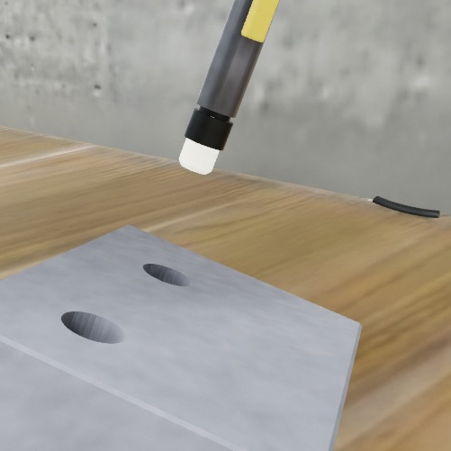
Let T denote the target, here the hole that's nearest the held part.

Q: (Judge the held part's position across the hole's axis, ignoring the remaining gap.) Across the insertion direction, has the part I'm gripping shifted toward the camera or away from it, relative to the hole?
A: It has shifted away from the camera.
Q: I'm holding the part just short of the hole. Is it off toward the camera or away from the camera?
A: It's off away from the camera.
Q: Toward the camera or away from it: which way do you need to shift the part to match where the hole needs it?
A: Toward
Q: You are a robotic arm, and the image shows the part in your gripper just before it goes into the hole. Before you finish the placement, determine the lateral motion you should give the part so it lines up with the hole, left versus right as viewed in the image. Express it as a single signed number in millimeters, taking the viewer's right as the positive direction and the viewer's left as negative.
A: +2.0 mm
